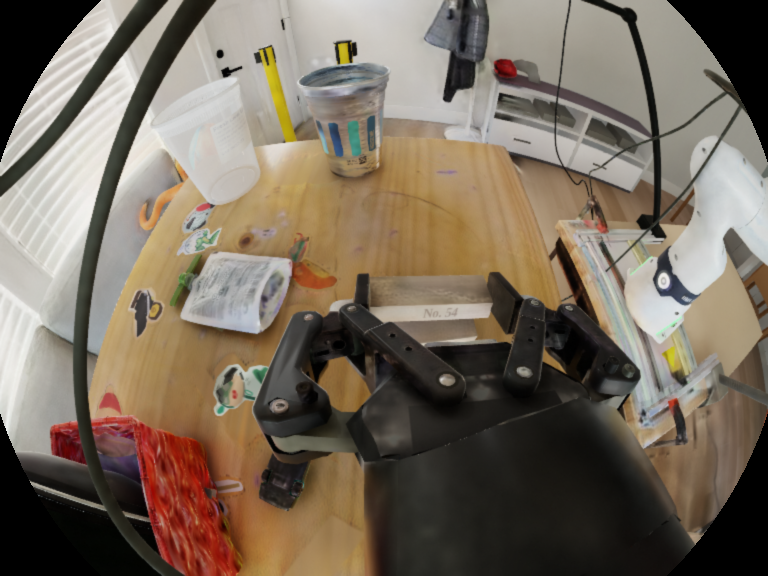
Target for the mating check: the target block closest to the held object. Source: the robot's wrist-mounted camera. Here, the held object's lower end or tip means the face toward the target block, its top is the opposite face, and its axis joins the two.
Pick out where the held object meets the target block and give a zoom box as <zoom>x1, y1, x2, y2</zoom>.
<zoom>290, 190, 540, 440</zoom>
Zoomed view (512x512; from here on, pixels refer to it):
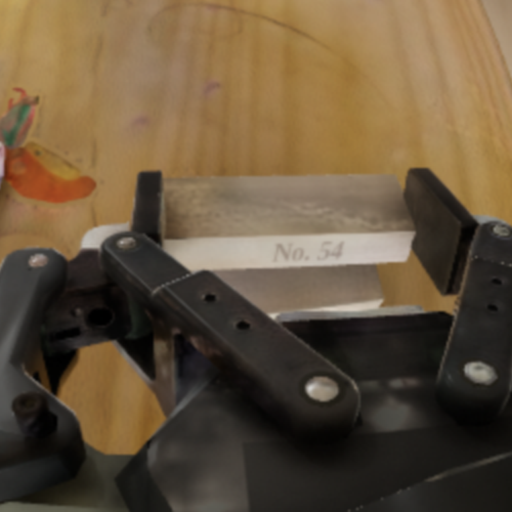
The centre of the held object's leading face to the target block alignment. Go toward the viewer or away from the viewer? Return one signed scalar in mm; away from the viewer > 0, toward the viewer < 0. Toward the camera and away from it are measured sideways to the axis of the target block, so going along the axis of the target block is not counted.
-7.9
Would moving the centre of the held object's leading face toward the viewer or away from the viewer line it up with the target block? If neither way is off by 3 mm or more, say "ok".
Toward
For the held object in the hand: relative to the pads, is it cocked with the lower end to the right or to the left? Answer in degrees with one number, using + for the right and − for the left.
-0.4
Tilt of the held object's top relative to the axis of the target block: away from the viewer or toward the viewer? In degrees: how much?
Away, 14.6°
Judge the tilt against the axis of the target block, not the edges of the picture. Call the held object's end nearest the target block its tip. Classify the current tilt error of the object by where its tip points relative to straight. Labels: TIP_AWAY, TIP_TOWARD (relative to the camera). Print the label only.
TIP_TOWARD
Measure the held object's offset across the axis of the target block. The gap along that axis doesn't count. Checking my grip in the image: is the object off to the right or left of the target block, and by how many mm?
Right, 1.1 mm
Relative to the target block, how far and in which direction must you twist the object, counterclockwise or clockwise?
Twist it 2.5° counterclockwise.
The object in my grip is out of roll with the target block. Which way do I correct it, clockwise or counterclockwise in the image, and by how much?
Counterclockwise, by 2.5°.
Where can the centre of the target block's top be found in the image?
[268, 279]
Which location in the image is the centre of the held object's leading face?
[282, 236]
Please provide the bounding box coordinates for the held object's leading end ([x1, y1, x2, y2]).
[159, 205, 406, 271]
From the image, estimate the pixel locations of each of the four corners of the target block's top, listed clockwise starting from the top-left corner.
[151, 256], [369, 233], [386, 300], [156, 327]
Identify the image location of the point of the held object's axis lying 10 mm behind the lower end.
[286, 214]
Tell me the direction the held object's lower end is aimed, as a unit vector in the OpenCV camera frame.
[-0.02, 0.70, 0.71]
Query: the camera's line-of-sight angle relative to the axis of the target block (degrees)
23.1°
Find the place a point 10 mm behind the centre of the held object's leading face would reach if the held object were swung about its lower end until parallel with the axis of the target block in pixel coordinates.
[285, 221]
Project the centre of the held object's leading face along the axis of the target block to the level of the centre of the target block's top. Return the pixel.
[277, 259]
